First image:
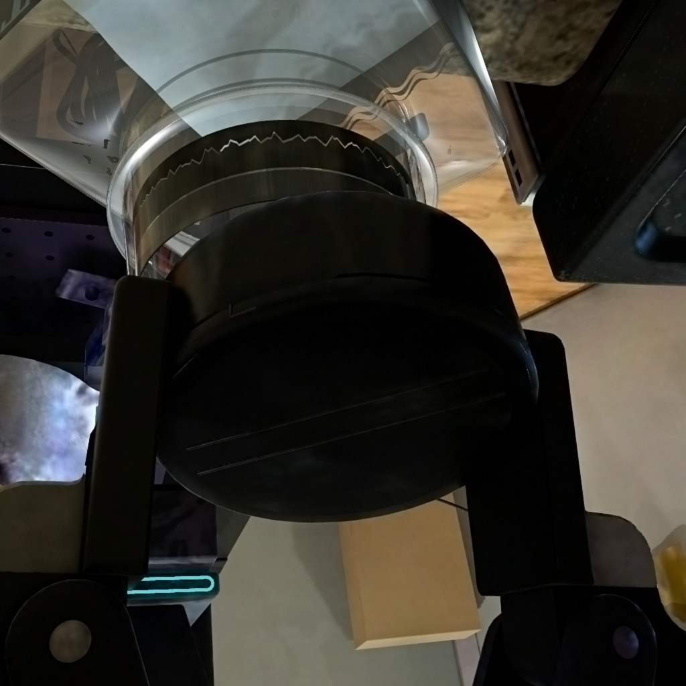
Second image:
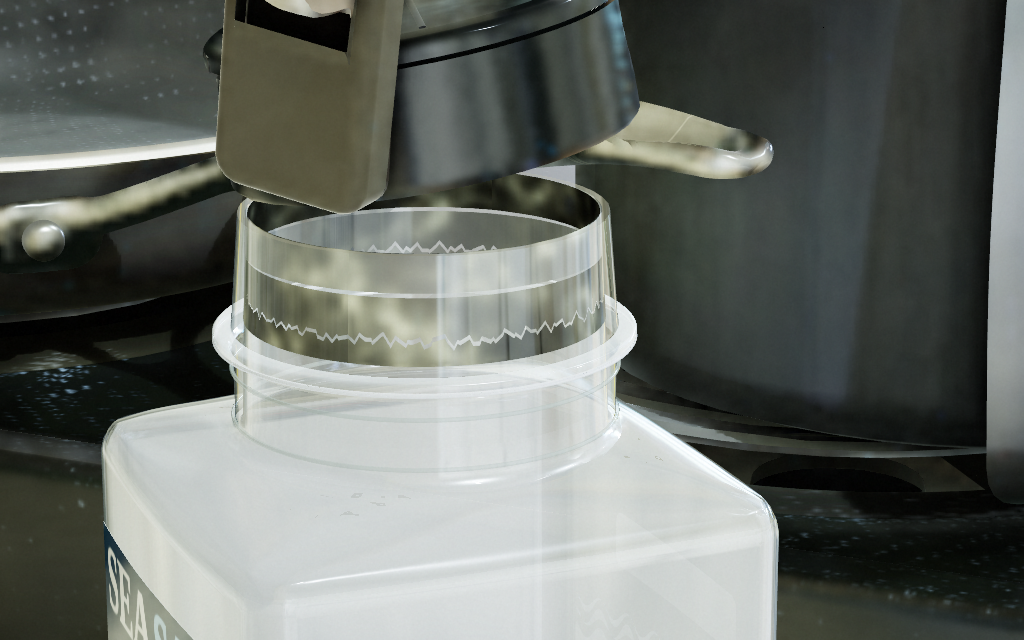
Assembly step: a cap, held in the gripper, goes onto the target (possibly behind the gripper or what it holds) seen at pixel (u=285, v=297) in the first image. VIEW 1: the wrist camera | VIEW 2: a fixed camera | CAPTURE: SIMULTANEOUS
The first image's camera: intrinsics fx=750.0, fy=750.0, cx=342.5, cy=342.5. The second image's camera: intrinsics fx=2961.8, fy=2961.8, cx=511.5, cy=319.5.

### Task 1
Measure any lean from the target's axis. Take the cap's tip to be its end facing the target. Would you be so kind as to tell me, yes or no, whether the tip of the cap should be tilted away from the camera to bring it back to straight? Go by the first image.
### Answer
No
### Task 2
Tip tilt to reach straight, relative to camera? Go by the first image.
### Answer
10° toward the camera.
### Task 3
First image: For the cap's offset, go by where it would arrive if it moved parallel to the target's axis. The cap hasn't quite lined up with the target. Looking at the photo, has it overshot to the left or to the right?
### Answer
It has overshot to the right.
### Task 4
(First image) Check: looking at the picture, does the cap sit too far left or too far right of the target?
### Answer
Too far right
